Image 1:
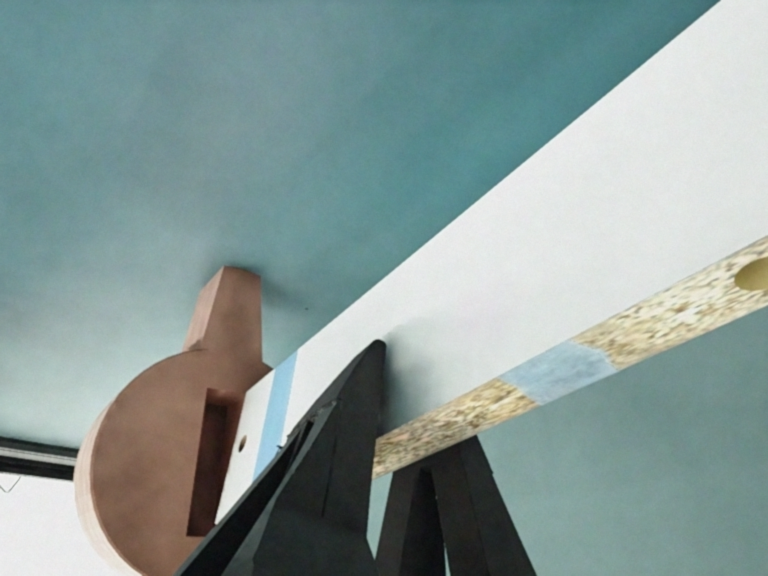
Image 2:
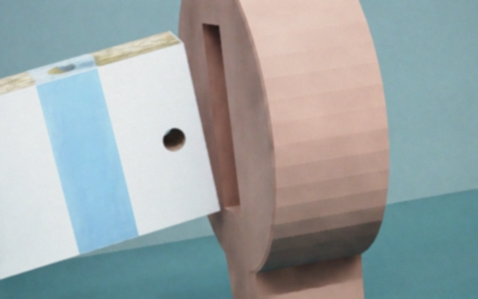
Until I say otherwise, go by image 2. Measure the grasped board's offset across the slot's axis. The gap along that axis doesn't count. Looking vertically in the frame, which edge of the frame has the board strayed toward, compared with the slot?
The top edge
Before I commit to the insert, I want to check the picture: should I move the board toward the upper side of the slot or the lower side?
Move it toward the lower side in the picture.
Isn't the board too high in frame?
Yes
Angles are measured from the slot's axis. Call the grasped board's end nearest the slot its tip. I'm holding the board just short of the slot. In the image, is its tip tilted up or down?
Up
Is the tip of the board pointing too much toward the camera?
Yes
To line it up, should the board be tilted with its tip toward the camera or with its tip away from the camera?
Tilt it 3° with its tip away from the camera.
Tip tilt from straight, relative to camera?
3° toward the camera.
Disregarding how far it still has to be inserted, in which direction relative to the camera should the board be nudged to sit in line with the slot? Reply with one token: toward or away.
toward
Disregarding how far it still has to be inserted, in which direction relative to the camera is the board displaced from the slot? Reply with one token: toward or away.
away
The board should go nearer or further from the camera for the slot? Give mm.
Nearer, 10.2 mm.
